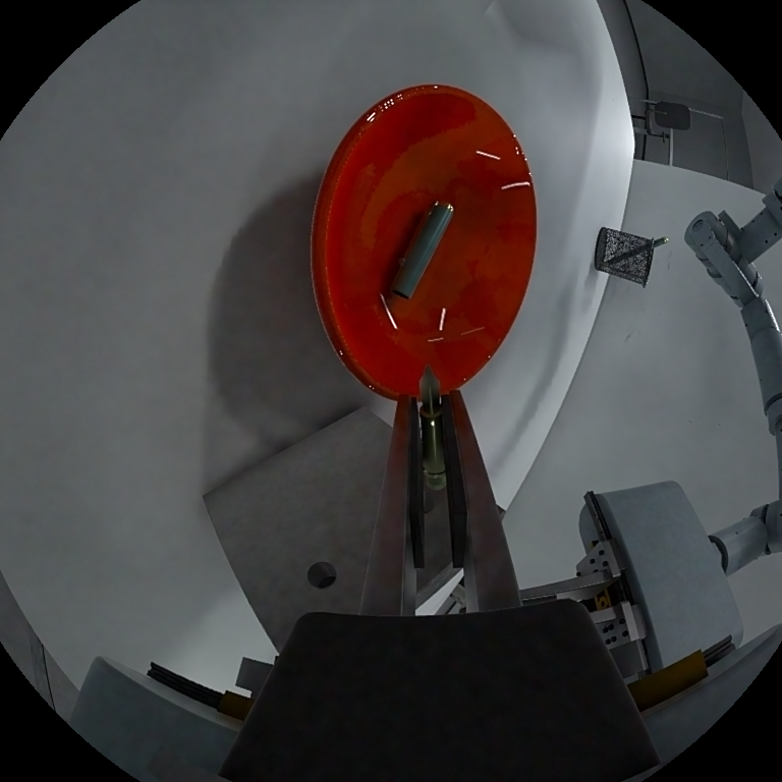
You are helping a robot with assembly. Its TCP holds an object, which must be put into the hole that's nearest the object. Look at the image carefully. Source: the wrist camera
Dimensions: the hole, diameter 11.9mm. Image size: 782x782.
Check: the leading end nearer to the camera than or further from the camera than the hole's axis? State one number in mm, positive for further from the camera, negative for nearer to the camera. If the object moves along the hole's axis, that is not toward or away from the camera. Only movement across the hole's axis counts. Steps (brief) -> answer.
Leading end at (436, 483), hole at (422, 502)
Gap along the axis ≈ 7.7 mm
Pushed straight in, it lands at (436, 493)
Its miss has a component of 9.3 px further from the camera
Scale that way ≈ 1.83 px/mm
Offset = 9.3 / 1.83 = 5.1 mm
=> 5.1

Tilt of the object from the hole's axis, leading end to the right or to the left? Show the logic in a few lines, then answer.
Leading end at (436, 483)
50 mm back along its center line: (429, 388)
If it were straight, that would be at (440, 388)
The difference has a component of 10.7 px to the left
At about 3.06 px/mm, that's 10.7 / 3.06 = 3.5 mm
Its back end leans asin(3.5 / 50) = 4° that way, so its leading end points to the right
=> right

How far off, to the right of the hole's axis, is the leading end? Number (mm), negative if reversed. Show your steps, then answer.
Leading end at (436, 483), hole at (422, 502)
Gap along the axis ≈ 7.7 mm
Pushed straight in, it lands at (436, 493)
Its miss has a component of 12.9 px to the right
Scale that way ≈ 2.26 px/mm
Offset = 12.9 / 2.26 = 5.7 mm
=> 5.7

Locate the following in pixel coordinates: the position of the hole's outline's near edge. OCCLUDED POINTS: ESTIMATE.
(422, 513)

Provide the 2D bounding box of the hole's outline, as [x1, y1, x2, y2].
[409, 491, 436, 513]

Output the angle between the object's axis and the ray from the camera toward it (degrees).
38 degrees

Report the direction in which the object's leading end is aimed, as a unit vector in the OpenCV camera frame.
[0.14, 0.81, 0.57]
